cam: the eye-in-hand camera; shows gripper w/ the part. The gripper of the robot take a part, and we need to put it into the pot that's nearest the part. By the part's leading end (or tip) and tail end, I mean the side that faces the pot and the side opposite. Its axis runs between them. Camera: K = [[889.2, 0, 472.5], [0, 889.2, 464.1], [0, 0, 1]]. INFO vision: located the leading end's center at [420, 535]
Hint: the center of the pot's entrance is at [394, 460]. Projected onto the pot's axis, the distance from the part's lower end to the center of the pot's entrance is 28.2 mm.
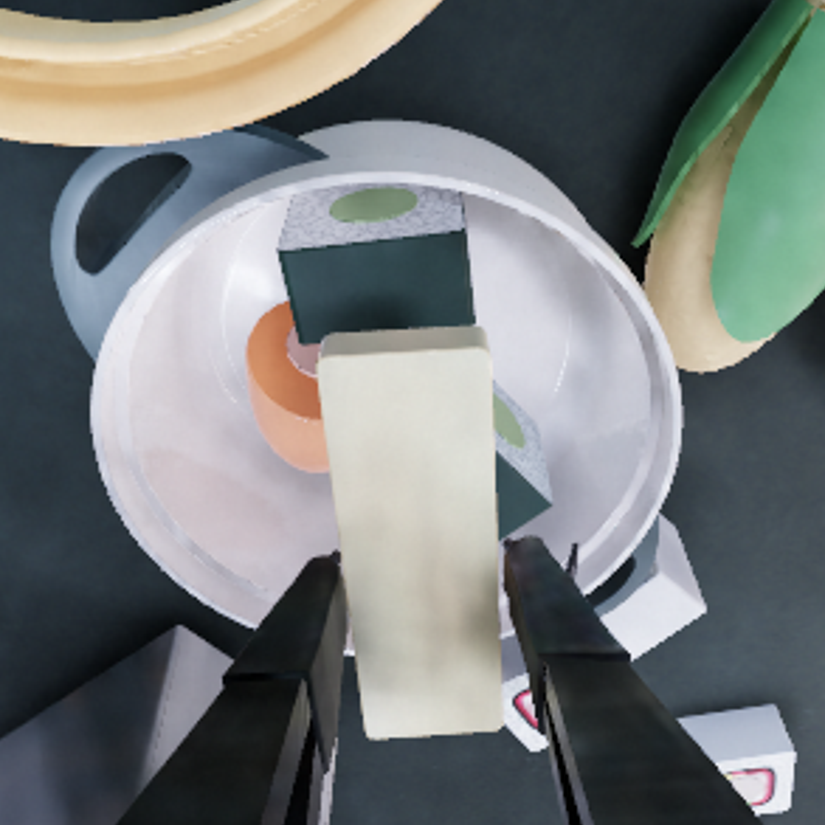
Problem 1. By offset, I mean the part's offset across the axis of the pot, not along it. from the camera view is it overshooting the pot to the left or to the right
to the right
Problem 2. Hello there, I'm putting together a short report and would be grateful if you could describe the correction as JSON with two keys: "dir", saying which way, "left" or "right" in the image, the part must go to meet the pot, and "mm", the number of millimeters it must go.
{"dir": "left", "mm": 4.9}
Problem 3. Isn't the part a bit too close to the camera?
Yes
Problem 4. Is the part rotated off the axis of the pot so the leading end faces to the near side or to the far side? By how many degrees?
far side, 8°
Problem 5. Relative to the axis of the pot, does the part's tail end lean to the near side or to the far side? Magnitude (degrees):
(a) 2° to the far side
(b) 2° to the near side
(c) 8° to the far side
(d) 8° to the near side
d
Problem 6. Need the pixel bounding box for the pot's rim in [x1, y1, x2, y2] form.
[100, 182, 671, 651]
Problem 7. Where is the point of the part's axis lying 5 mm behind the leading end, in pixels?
[420, 551]
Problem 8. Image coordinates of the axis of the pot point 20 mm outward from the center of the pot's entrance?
[393, 525]
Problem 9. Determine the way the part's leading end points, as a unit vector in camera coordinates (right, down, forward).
[-0.05, -0.48, 0.88]
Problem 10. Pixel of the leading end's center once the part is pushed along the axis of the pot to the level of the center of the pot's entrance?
[418, 441]
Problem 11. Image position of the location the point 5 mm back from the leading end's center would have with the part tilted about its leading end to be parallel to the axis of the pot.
[421, 554]
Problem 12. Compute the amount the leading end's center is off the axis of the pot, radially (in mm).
6.8 mm
